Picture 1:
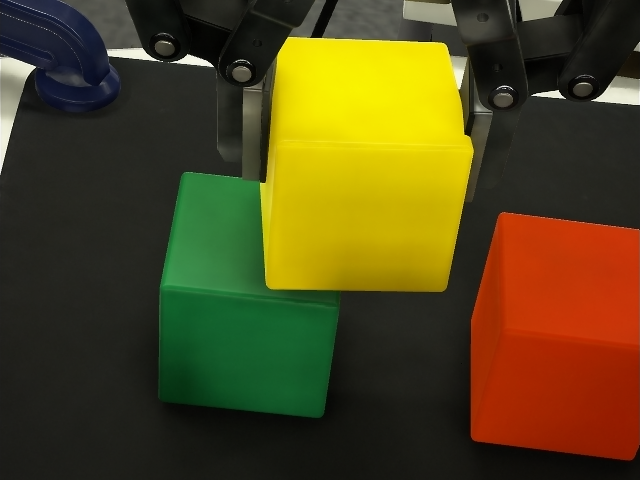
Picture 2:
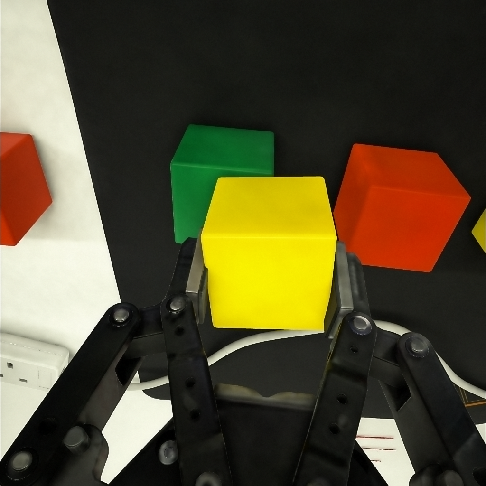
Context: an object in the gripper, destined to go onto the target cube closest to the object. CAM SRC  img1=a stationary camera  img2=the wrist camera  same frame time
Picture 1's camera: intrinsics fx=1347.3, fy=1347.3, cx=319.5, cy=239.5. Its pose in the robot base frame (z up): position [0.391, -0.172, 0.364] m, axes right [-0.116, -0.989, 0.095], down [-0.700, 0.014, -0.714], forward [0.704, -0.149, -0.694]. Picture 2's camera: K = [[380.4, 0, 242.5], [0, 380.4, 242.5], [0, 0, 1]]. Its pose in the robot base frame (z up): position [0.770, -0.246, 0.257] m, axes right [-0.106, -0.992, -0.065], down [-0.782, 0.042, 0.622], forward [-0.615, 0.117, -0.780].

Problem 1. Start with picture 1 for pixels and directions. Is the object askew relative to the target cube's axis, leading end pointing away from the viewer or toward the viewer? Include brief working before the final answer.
Leading end at (349, 233)
30 mm back along its center line: (359, 149)
If it were straight, that would be at (361, 153)
The difference has a component of 3.8 px away from the viewer
At about 2.4 px/mm, that's 3.8 / 2.4 = 1.6 mm
Its back end leans asin(1.6 / 30) = 3° that way, so its leading end points toward the viewer
Final answer: toward
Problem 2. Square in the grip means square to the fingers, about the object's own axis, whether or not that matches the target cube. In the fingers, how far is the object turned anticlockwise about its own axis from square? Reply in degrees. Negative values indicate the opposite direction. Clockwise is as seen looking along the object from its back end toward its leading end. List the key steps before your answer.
Across its leading end, its midline runs from (262, 231) to (434, 234)
Square in the fingers, that would run from (262, 225) to (435, 241)
So it's rolled about 7° anticlockwise
Final answer: 7
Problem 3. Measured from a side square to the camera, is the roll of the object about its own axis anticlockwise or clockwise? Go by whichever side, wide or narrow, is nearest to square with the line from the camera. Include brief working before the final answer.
Across its leading end, its midline runs from (262, 231) to (434, 234)
Square to the camera, that would run from (263, 222) to (435, 244)
So it's rolled about 10° anticlockwise
Final answer: anticlockwise
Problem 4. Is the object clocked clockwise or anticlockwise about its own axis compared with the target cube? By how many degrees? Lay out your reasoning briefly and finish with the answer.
Across its leading end, its midline runs from (262, 231) to (434, 234)
Matched to the target cube, that would run from (262, 225) to (435, 241)
So it's rolled about 7° anticlockwise
Final answer: anticlockwise, 7 degrees
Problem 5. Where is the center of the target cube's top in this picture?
(257, 235)
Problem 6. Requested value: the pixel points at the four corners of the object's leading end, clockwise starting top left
(259, 176), (423, 180), (446, 294), (265, 292)
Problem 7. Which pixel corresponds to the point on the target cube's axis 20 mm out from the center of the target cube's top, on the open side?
(261, 183)
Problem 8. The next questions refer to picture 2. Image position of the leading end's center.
(270, 220)
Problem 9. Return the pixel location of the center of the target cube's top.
(220, 211)
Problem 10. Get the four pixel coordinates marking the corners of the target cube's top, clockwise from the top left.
(169, 162), (274, 172), (263, 252), (174, 244)
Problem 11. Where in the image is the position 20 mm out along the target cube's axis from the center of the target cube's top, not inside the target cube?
(215, 235)
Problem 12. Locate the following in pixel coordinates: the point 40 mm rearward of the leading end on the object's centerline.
(269, 271)
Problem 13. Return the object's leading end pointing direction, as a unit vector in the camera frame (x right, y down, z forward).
[0.08, -0.58, 0.81]
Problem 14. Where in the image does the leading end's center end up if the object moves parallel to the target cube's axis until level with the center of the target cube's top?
(270, 215)
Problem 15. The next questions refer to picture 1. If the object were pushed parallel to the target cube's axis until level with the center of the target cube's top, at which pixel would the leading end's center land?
(347, 244)
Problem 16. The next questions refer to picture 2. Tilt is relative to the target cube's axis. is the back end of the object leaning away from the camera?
no
